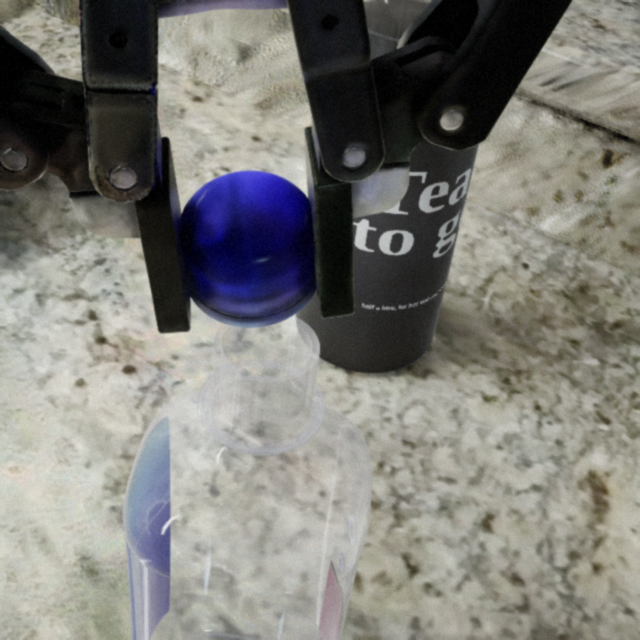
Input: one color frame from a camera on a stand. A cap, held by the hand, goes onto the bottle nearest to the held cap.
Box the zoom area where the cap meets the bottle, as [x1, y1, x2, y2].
[110, 100, 420, 410]
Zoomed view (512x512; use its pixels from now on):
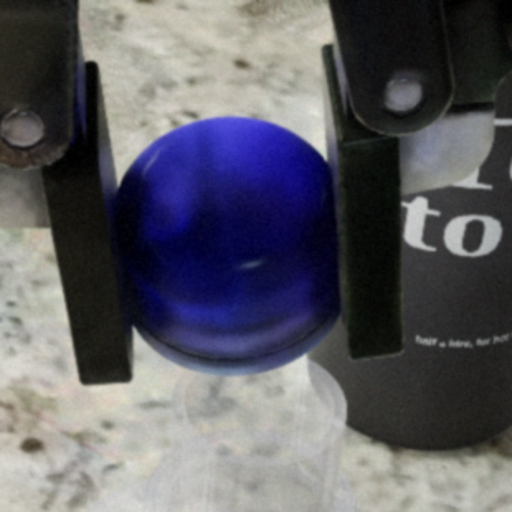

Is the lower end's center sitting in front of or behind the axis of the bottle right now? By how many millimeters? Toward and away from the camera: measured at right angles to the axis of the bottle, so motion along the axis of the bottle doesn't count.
behind, 3 mm

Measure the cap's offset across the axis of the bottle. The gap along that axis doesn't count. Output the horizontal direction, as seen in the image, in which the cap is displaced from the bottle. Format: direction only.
left

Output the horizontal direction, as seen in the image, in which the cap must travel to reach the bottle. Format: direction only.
right

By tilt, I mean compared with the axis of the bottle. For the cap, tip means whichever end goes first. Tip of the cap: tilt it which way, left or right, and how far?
6° to the left

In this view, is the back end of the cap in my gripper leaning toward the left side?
Yes

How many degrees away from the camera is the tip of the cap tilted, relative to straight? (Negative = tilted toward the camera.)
15°

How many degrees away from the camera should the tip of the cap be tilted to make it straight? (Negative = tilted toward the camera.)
-15°
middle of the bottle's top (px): (259, 403)
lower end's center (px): (236, 283)
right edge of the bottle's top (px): (347, 409)
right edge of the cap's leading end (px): (347, 286)
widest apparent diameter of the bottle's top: 175 px
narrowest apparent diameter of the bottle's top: 120 px
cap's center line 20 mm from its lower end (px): (226, 191)
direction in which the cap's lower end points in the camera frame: [0.01, 0.55, 0.84]
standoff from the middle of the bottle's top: 19 mm
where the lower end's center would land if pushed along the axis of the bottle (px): (229, 387)
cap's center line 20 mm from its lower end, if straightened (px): (244, 163)
